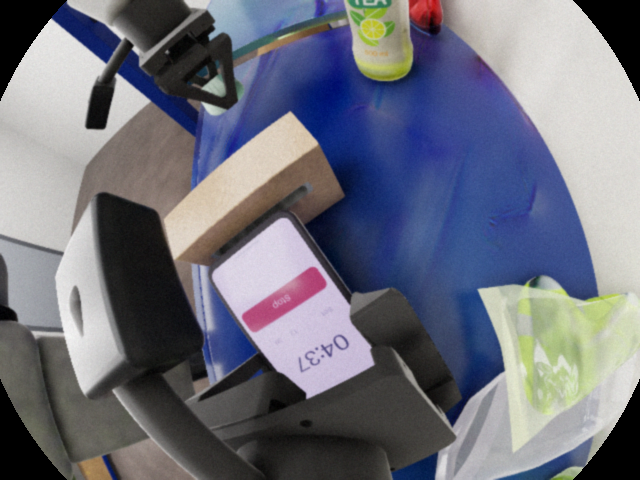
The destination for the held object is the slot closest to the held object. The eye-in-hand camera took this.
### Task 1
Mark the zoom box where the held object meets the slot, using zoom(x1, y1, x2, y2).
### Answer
zoom(100, 140, 440, 480)
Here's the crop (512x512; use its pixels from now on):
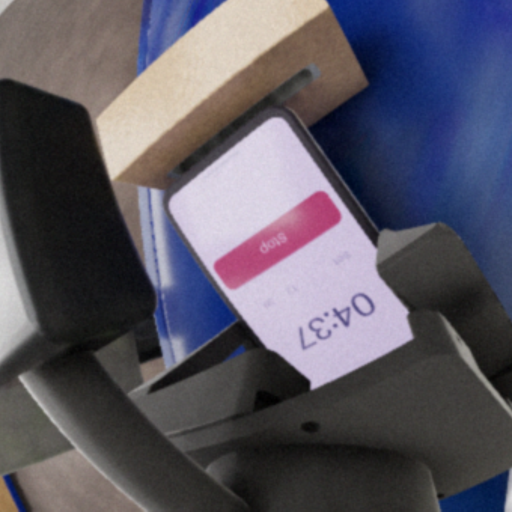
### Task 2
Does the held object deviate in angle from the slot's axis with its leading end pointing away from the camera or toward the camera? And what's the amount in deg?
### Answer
toward, 13.9°
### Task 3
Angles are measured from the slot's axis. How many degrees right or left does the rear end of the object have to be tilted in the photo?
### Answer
6.6° left.
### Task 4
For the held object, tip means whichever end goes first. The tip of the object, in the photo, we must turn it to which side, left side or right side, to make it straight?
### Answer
right
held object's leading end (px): (214,149)
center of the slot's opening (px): (239,125)
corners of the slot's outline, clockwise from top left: (169,172), (306,66), (315,78), (186,176)
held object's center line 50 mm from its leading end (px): (277,243)
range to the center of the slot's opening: 17.1 cm
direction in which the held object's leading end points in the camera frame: [-0.58, -0.81, 0.07]
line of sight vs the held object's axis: 75.4°
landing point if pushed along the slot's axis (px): (209,137)
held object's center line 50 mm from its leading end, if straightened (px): (264,248)
